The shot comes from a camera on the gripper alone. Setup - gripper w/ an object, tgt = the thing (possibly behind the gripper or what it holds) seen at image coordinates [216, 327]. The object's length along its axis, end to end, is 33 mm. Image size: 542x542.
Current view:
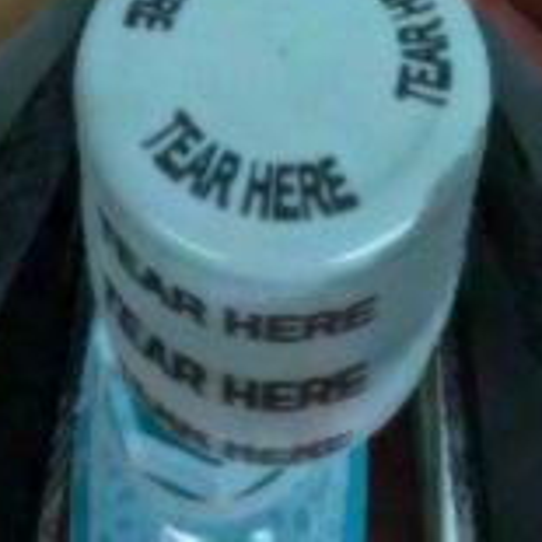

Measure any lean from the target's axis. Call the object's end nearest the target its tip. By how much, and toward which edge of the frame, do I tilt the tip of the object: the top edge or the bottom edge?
7° toward the top edge

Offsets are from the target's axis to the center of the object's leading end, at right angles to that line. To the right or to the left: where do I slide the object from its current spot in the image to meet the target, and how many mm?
To the left, 6 mm

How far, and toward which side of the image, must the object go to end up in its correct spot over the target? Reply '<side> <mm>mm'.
left 6mm

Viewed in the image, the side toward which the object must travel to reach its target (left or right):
Left
